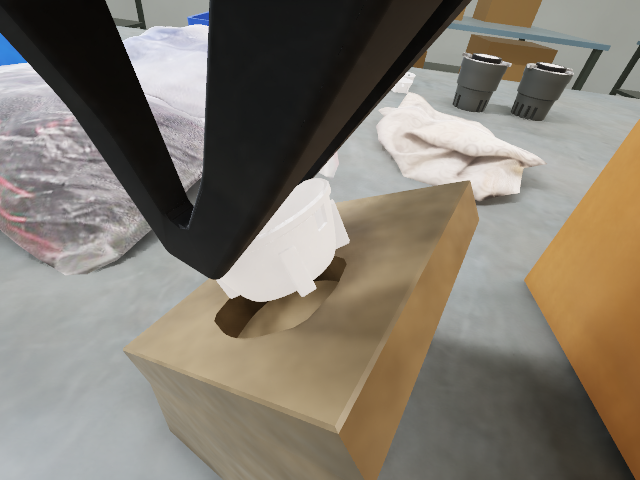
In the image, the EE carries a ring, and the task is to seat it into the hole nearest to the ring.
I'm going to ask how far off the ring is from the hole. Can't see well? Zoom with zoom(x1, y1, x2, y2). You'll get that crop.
zoom(120, 130, 410, 420)
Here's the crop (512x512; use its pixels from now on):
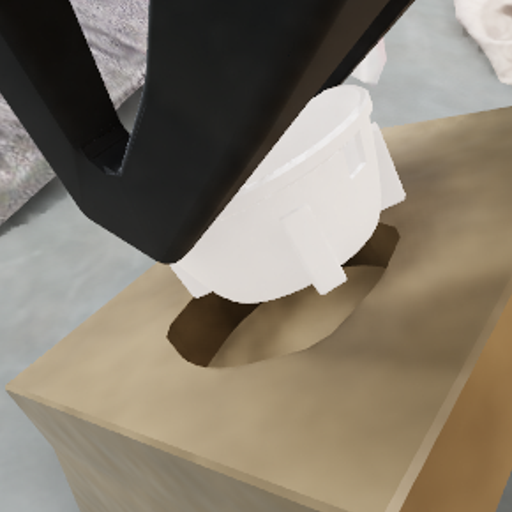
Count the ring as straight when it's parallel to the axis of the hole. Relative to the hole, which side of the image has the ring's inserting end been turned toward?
Right
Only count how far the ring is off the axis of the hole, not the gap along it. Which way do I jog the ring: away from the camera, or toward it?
toward
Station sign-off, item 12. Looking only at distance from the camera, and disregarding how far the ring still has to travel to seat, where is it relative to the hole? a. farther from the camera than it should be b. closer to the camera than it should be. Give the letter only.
a
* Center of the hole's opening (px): (282, 281)
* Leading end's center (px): (299, 244)
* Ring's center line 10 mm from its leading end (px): (269, 190)
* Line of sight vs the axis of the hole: 64°
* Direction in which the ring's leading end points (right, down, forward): [0.42, 0.83, 0.37]
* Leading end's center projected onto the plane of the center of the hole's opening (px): (308, 261)
